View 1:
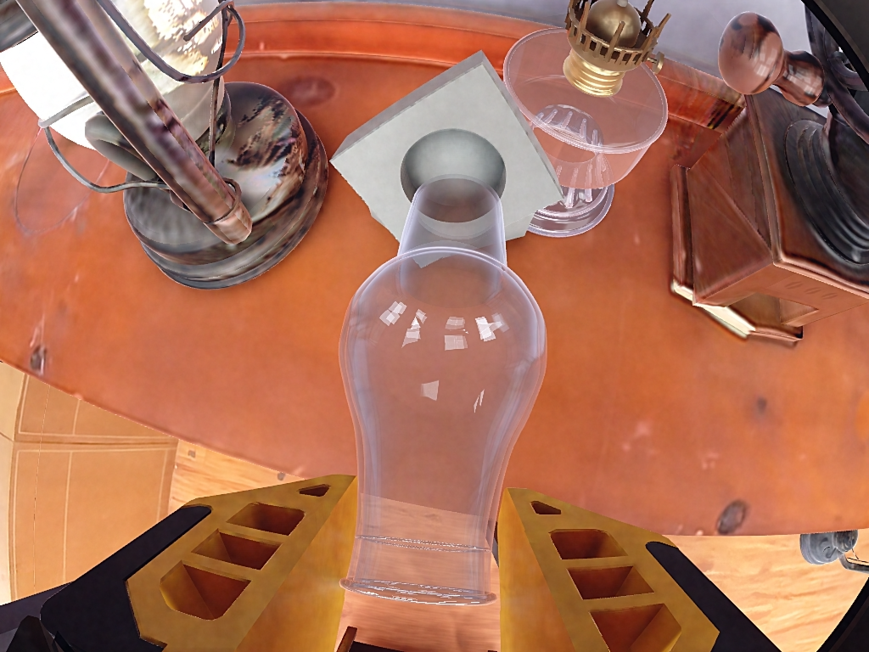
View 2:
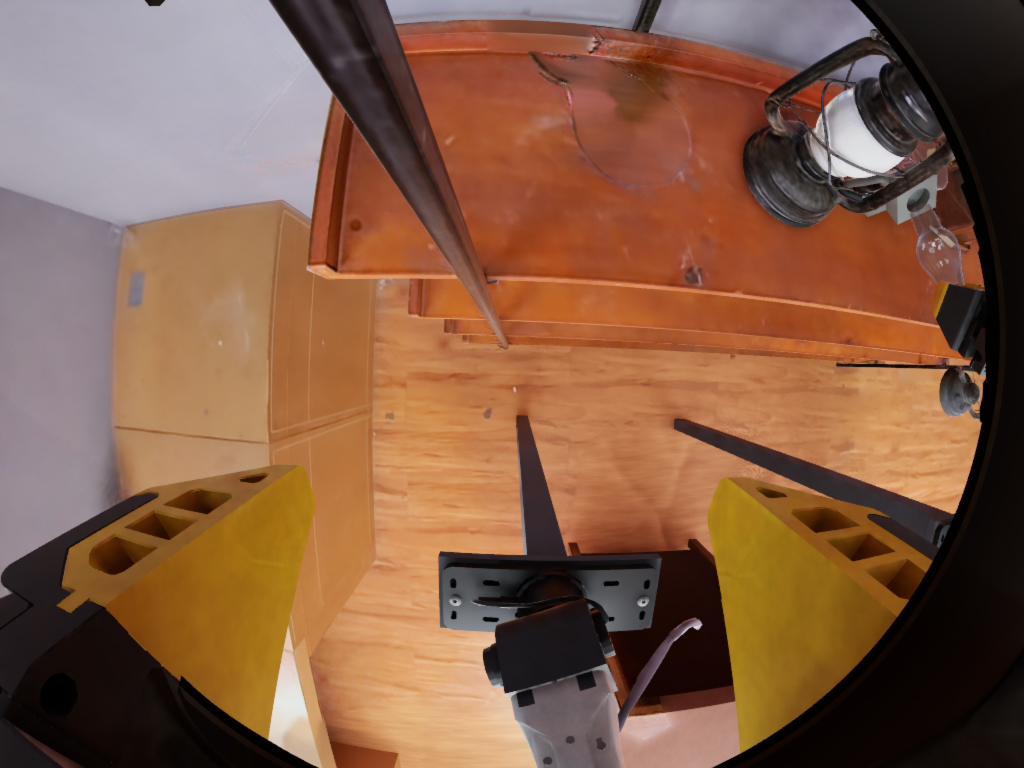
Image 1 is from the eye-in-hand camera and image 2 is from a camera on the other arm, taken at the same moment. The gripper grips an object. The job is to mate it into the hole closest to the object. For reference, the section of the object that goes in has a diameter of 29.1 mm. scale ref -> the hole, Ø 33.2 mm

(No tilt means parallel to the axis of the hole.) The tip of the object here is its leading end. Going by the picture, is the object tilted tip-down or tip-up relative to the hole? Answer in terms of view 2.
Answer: tip-up
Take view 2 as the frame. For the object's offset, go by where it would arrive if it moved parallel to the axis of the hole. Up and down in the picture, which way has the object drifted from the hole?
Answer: Down
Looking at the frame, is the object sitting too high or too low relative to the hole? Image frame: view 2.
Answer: Too low
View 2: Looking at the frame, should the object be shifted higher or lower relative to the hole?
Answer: Higher
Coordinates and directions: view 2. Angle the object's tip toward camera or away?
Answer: away
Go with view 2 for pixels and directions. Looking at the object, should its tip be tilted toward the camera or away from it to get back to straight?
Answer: away
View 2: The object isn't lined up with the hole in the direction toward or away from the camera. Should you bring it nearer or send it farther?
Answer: Nearer
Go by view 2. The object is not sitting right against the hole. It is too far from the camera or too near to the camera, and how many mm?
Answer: Too far from the camera, by 5 mm.
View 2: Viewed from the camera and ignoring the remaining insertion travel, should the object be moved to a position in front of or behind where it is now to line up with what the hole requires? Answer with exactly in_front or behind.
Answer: in_front
